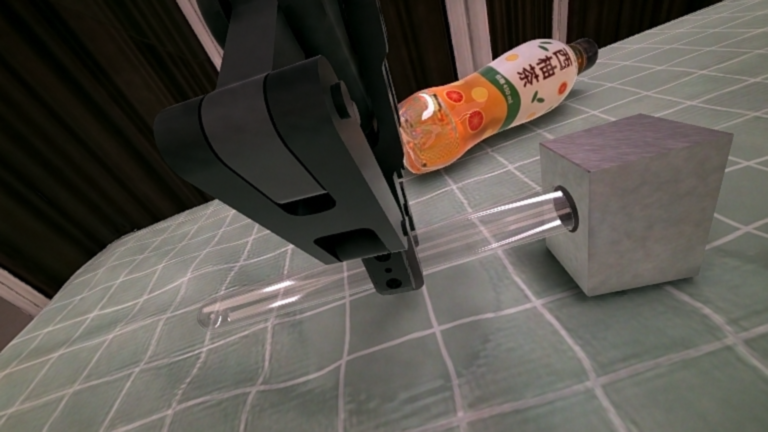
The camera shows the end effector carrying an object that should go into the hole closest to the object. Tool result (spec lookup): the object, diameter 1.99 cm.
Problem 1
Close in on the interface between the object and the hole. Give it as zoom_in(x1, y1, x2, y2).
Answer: zoom_in(400, 100, 620, 320)
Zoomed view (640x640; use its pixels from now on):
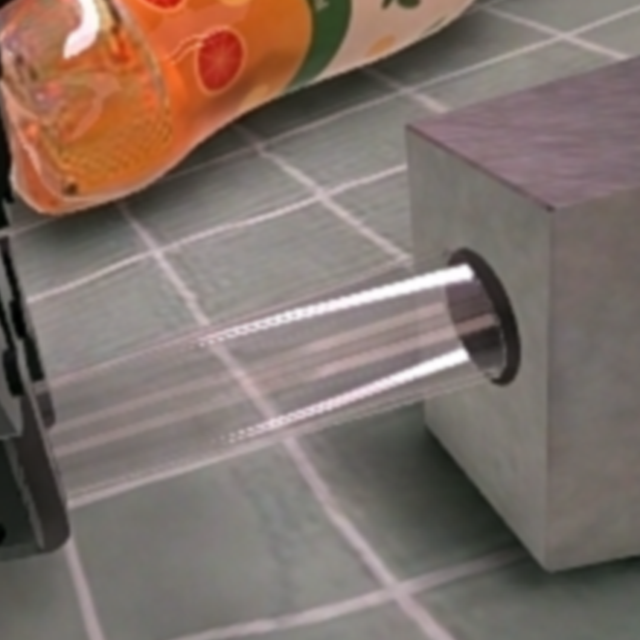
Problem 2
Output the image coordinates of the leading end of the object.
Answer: [470, 311]
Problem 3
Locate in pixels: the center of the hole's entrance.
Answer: [480, 316]
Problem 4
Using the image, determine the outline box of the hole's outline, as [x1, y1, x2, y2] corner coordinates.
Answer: [445, 248, 520, 385]
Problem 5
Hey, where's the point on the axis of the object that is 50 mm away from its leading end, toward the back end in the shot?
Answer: [134, 415]
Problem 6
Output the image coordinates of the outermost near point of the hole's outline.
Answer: [512, 309]
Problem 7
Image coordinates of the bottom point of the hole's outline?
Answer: [503, 385]
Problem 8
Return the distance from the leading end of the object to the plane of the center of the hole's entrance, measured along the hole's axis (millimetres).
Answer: 2.0 mm
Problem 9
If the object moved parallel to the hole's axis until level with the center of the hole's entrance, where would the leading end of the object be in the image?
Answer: [484, 307]
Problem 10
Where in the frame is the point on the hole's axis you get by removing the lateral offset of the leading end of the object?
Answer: [465, 320]
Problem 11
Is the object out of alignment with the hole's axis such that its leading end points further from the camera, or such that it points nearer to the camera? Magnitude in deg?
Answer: nearer, 5 deg
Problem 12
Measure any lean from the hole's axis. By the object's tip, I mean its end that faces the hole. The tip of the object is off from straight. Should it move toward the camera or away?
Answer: away
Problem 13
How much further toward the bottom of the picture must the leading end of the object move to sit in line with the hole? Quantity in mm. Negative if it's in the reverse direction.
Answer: 1.1
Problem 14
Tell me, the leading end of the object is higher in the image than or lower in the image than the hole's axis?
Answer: higher
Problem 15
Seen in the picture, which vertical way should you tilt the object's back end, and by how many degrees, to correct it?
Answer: Up, 4°
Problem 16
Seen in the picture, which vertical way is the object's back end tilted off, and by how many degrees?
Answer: Down, 4°
